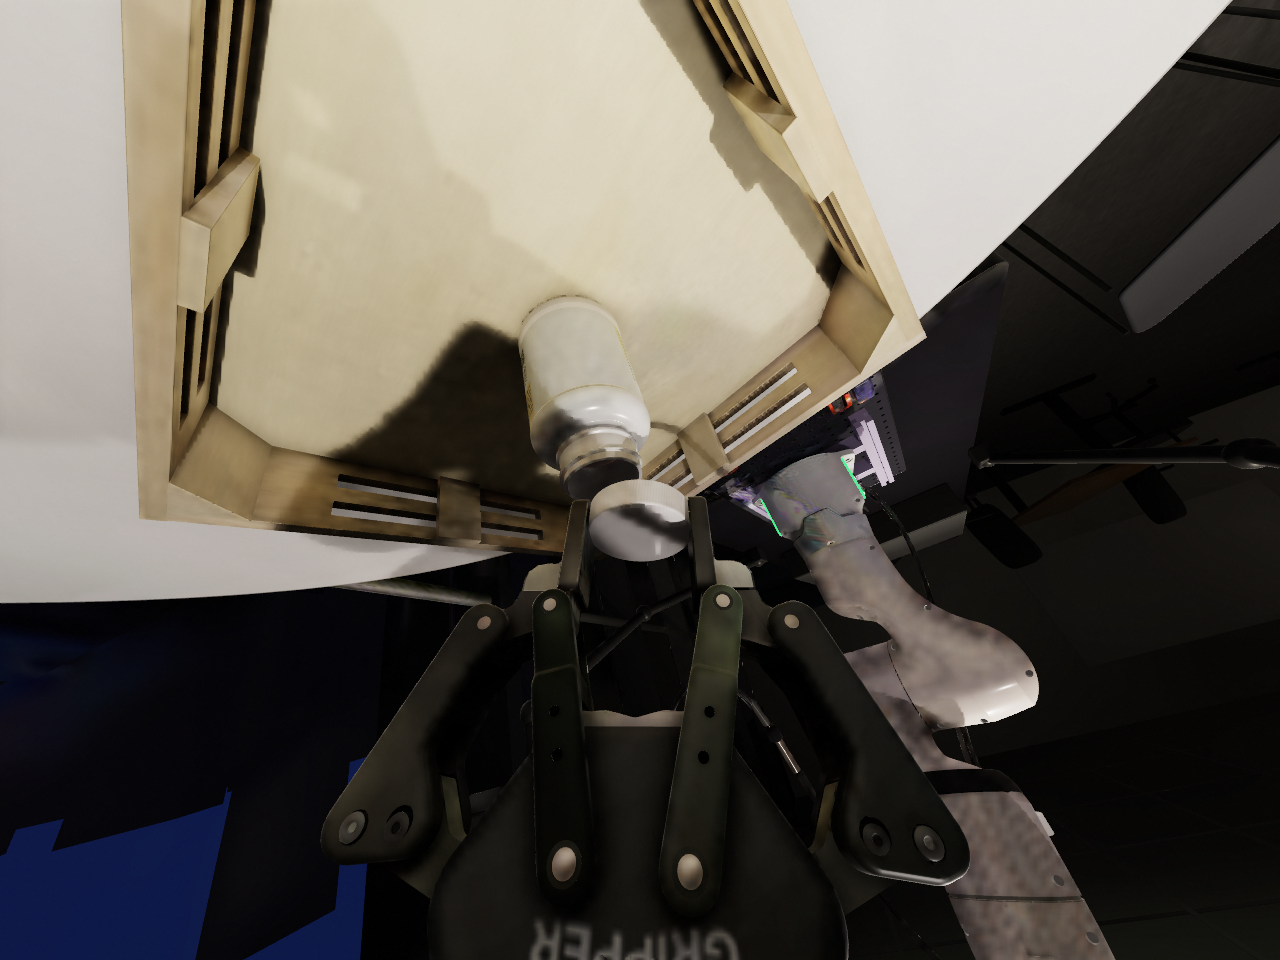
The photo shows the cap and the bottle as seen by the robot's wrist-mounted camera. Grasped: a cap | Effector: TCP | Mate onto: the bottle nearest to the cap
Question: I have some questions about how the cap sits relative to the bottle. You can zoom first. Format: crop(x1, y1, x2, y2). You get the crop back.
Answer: crop(500, 340, 740, 580)
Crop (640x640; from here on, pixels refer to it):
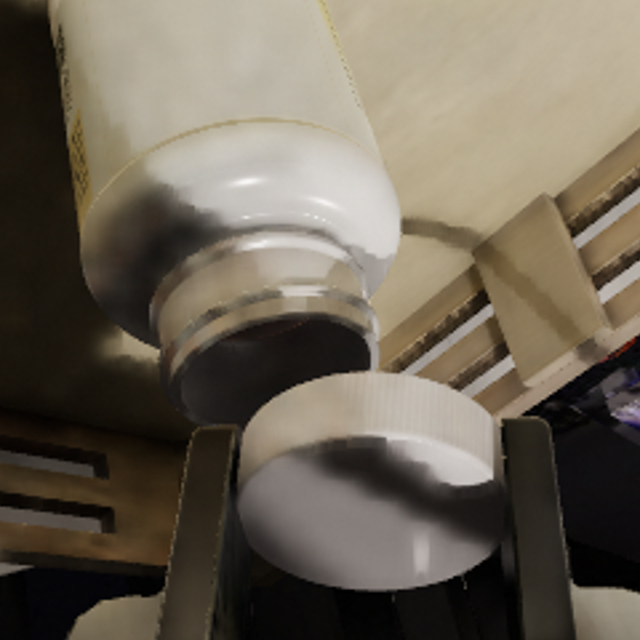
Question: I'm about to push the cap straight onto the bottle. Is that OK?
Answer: Not yet. Tilt the cap's rear end 14° right and 11° to the far side, pivoting on its leading end. Shift the cap 11 mm left and 3 mm to the far side. Then guide it straight on.
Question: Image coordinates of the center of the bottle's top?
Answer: (277, 378)
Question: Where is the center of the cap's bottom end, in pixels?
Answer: (373, 460)
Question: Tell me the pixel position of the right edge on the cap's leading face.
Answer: (508, 451)
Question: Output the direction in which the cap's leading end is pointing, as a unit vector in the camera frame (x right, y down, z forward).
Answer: [0.02, -0.74, 0.67]
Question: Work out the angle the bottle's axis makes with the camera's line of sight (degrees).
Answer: 58°
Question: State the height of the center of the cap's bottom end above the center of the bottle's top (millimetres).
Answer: 21 mm
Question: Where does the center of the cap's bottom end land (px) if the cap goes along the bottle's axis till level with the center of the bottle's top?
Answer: (342, 351)
